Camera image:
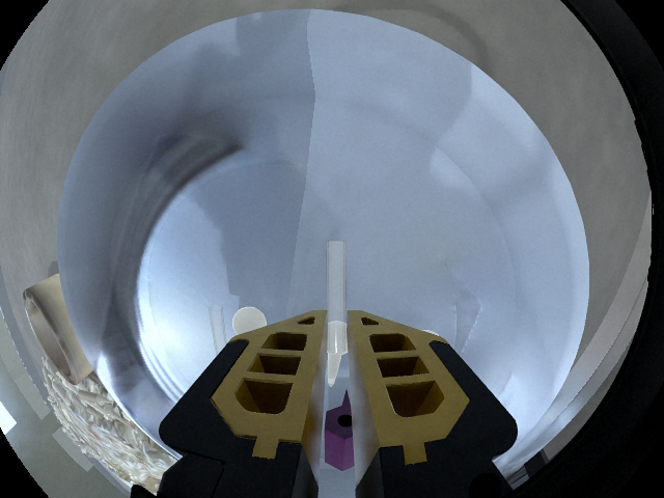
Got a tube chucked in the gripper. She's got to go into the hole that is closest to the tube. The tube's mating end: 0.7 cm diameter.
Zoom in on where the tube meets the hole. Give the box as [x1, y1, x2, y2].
[220, 270, 420, 470]
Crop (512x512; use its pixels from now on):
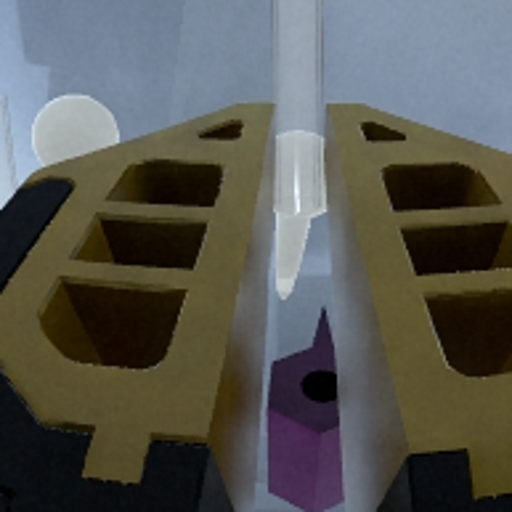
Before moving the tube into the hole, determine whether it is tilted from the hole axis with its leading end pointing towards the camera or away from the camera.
towards
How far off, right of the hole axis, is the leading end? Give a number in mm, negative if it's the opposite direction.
-6
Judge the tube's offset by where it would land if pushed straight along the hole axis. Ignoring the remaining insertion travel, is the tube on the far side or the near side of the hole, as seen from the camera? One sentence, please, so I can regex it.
It is on the far side.
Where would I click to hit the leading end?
x=297, y=204
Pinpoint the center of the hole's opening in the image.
x=322, y=385
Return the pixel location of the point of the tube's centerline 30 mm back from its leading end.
x=297, y=6
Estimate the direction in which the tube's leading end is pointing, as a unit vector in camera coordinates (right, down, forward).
[0.00, 1.00, 0.08]
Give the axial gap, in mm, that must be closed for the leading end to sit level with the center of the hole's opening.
44 mm
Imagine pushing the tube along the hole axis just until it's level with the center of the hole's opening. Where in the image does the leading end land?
x=292, y=378
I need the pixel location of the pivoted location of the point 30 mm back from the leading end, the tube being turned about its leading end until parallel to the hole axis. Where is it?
x=300, y=19
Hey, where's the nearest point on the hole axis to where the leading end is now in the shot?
x=334, y=212
